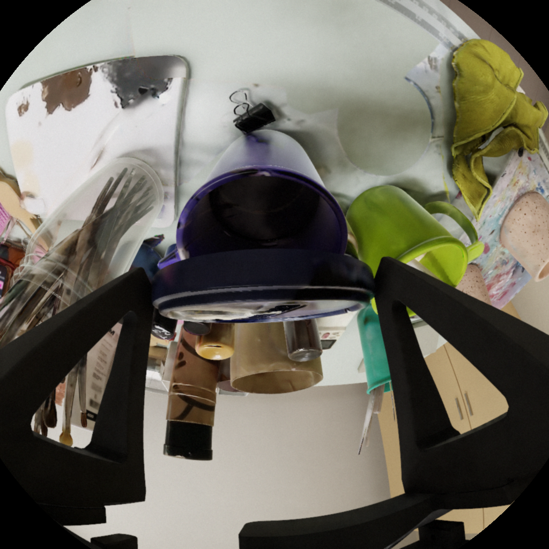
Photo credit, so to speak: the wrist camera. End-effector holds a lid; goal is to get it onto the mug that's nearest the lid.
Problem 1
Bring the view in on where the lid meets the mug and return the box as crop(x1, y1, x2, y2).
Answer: crop(40, 110, 360, 430)
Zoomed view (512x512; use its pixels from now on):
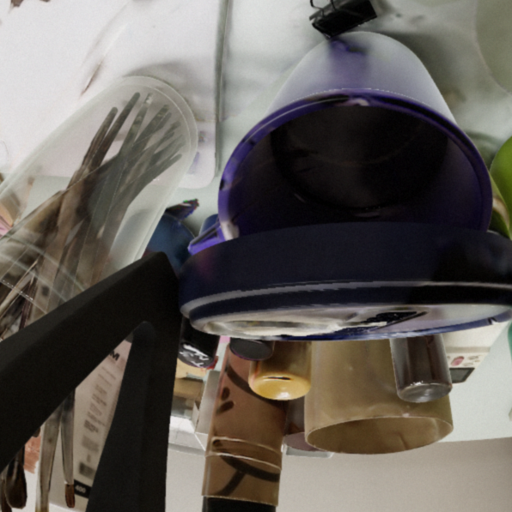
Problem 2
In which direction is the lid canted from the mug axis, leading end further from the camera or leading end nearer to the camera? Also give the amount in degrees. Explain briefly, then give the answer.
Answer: If it were straight, the lid would be seen about 50° from end-on
It's seen about 78° from end-on
Its tail end leans 78 - 50 = 28° further from the camera, so its leading end points nearer to the camera
Answer: nearer, 28°
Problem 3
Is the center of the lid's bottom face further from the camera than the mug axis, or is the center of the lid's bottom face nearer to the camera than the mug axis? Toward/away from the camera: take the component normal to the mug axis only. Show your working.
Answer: Leading end at (359, 286), mug at (356, 227)
Gap along the axis ≈ 23.9 mm
Pushed straight on, it lands at (356, 225)
Its miss has a component of 1.9 px nearer to the camera
Scale that way ≈ 2.46 px/mm
Offset = 1.9 / 2.46 = 0.8 mm
Answer: nearer
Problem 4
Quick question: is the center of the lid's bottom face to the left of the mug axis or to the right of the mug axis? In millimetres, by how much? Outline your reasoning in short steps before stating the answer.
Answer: Leading end at (359, 286), mug at (356, 227)
Gap along the axis ≈ 23.9 mm
Pushed straight on, it lands at (356, 225)
Its miss has a component of 0.7 px to the right
Scale that way ≈ 3.27 px/mm
Offset = 0.7 / 3.27 = 0.2 mm
Answer: right, 0.2 mm
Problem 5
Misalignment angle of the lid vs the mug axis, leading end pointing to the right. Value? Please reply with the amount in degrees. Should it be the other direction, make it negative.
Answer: -1
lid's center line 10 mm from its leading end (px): (360, 324)
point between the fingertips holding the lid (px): (356, 265)
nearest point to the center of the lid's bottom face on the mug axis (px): (358, 288)
